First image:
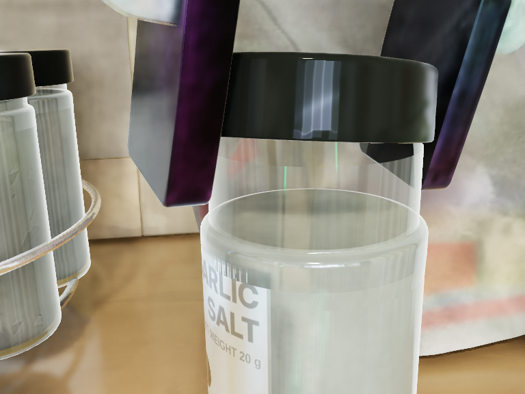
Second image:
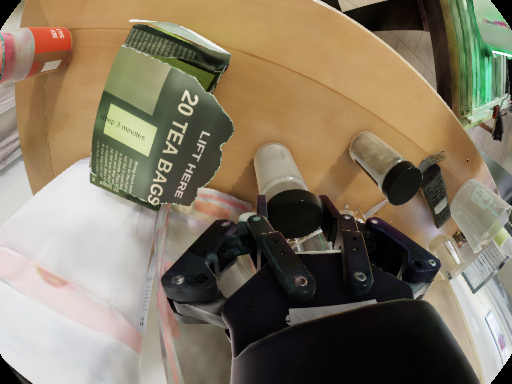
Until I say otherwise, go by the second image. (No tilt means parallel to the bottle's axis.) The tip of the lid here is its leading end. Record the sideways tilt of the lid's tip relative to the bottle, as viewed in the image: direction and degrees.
Right, 8°

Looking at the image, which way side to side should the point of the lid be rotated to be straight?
Left

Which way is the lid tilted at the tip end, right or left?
Right

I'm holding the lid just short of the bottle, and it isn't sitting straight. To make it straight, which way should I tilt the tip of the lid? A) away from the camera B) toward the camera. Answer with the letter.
A

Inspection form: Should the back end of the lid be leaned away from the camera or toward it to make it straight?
The back end should be leaned 3° toward the camera.

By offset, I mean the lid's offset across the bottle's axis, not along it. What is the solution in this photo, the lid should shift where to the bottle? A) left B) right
A

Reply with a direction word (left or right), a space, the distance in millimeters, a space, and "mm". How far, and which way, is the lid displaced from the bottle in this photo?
right 3 mm

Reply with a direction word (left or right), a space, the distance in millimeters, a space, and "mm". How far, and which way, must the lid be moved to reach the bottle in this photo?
left 3 mm
